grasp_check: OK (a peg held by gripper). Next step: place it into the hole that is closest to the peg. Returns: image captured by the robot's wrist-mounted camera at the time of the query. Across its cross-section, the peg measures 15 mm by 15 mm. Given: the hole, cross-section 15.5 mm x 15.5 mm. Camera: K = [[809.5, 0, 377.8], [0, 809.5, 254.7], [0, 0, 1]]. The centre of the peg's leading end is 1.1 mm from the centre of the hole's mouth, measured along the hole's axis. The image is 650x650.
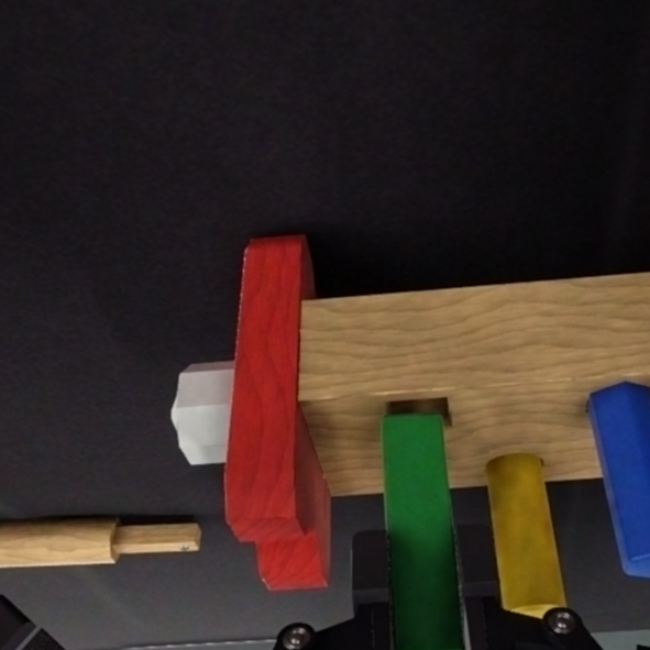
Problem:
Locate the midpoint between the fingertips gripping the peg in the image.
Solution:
(422, 561)
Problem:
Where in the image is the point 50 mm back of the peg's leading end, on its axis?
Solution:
(427, 640)
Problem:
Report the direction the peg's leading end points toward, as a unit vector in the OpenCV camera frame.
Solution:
[-0.05, -0.83, 0.55]
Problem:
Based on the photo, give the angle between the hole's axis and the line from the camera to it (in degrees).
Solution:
61.7°
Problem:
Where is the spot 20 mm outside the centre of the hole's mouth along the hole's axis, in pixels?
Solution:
(424, 491)
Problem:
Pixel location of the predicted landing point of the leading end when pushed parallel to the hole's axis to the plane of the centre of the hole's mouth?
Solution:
(410, 419)
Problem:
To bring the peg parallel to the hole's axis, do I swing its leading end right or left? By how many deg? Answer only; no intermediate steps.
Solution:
right, 0.6°
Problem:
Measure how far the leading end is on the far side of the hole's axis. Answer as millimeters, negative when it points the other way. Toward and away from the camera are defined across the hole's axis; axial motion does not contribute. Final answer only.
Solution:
+2.2
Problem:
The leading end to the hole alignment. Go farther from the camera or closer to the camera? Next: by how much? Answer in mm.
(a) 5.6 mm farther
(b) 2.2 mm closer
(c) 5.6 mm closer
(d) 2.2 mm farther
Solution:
b
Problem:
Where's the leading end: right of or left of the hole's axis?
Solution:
left
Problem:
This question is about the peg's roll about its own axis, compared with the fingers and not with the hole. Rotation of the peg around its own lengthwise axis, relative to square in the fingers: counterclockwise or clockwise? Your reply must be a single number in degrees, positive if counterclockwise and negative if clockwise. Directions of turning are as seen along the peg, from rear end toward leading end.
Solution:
-2.7
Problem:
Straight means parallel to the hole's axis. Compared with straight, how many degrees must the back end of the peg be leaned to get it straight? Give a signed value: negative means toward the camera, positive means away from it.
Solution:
-5.9°
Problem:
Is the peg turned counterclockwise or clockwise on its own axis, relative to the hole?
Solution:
clockwise
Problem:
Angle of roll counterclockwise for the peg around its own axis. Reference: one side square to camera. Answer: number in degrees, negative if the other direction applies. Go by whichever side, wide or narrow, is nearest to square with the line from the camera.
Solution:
-3.9
